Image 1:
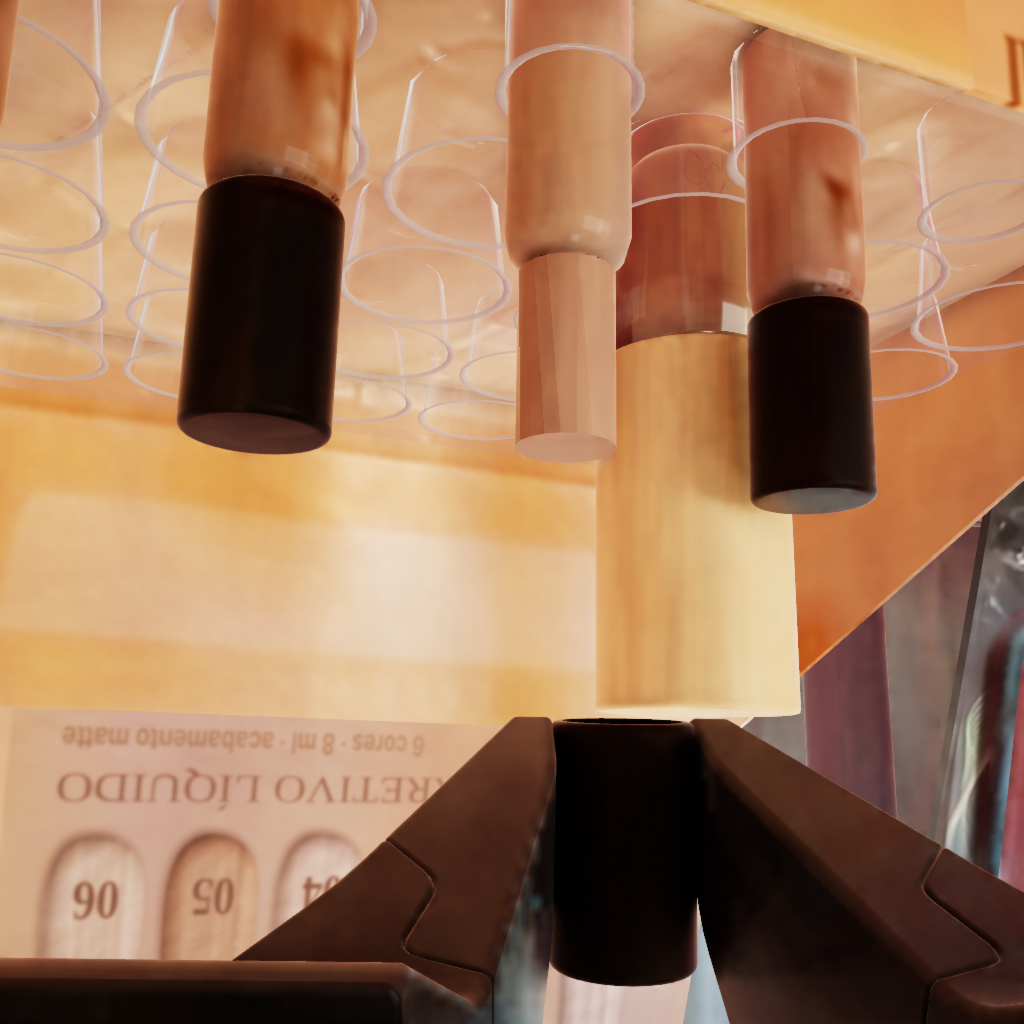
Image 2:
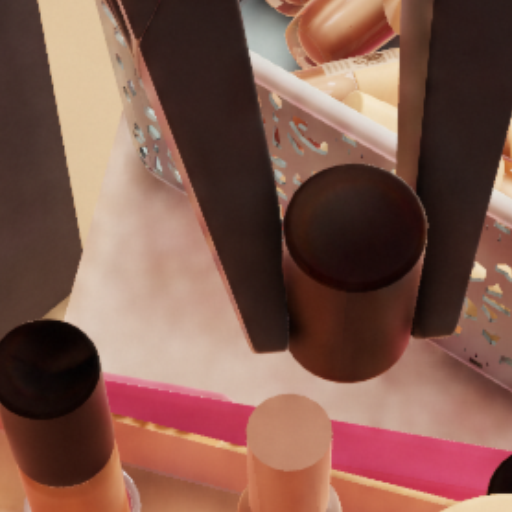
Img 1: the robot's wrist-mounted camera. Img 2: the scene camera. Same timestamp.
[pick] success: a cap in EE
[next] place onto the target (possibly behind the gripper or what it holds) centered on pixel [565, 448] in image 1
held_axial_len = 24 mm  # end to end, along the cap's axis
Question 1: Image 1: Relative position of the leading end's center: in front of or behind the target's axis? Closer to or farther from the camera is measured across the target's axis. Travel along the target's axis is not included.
Behind

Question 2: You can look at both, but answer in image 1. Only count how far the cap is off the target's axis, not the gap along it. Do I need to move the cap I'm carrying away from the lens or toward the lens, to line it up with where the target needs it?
I need to move it toward the lens.

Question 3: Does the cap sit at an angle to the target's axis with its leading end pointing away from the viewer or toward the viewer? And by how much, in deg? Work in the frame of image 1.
Toward, 5 degrees

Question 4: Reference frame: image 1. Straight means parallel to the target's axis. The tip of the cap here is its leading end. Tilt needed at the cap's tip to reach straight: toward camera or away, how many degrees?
Away, 5°
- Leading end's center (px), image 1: [622, 721]
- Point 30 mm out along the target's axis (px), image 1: [562, 731]
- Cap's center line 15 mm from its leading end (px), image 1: [623, 873]
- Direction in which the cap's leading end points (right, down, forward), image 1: [0.01, -0.99, 0.16]
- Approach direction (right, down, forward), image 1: [0.02, -0.97, 0.23]
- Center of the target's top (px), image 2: [289, 431]
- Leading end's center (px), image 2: [345, 325]
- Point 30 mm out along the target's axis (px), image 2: [290, 315]
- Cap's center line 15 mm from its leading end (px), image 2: [353, 266]
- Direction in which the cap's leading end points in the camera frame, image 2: [0.04, 0.37, 0.93]
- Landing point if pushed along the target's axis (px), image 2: [338, 436]
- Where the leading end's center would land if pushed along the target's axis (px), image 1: [620, 453]
